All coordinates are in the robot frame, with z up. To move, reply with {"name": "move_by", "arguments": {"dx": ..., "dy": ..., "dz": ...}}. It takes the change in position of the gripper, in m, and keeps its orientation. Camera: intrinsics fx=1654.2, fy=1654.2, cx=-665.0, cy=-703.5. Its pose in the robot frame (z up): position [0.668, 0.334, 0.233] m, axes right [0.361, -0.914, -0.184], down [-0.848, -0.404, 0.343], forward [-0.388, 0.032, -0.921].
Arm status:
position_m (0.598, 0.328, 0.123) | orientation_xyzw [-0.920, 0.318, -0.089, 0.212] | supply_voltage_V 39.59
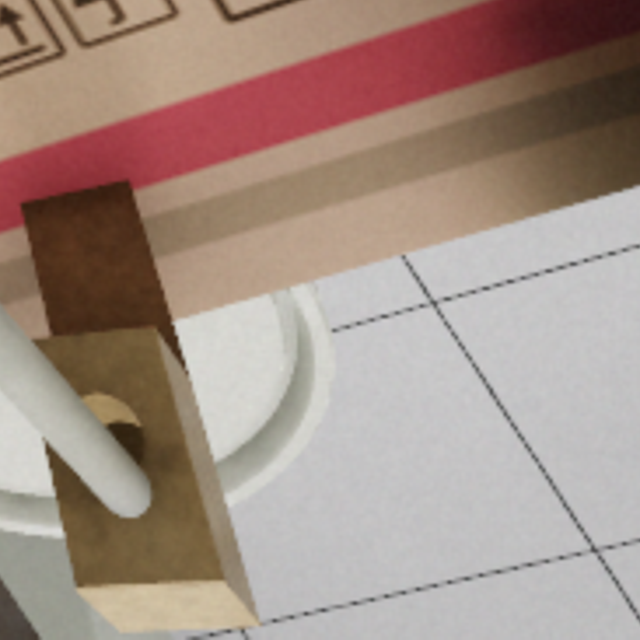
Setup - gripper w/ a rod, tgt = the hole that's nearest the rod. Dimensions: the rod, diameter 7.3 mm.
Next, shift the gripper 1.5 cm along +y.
{"name": "move_by", "arguments": {"dx": 0.000, "dy": 0.015, "dz": 0.000}}
